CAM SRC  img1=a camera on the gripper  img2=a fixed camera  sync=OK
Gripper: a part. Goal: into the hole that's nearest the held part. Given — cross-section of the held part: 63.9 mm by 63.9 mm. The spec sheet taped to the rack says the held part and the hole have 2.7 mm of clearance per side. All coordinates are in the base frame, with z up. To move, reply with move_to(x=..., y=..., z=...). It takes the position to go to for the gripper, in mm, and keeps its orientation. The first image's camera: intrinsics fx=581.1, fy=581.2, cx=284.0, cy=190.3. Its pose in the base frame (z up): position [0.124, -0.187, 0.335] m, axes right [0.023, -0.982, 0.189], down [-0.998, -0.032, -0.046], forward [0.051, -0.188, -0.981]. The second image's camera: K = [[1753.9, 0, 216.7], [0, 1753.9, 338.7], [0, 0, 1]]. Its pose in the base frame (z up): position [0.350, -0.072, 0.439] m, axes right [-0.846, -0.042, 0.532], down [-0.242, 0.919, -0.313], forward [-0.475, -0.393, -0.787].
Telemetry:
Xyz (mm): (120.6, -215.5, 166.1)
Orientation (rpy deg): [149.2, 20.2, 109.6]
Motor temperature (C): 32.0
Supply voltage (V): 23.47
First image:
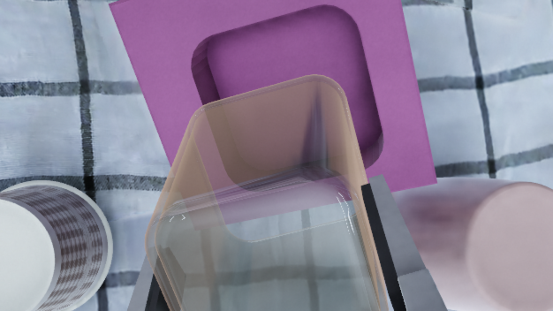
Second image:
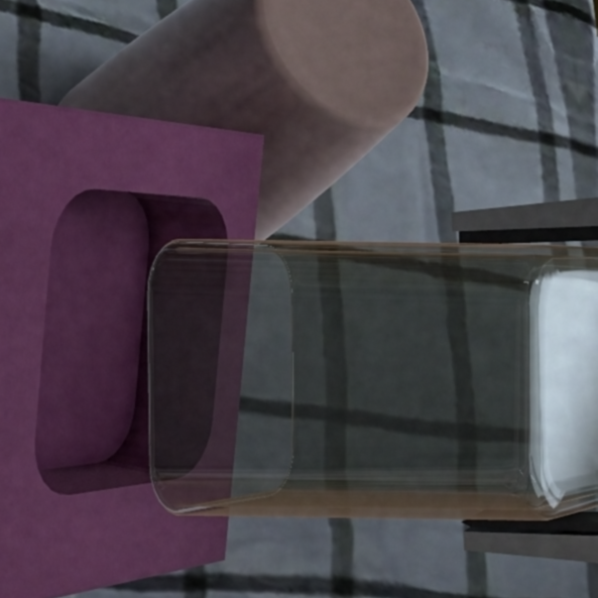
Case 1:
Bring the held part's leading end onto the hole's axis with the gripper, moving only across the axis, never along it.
move_to(x=139.0, y=-214.3, z=175.9)

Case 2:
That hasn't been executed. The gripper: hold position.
move_to(x=120.6, y=-215.5, z=166.1)
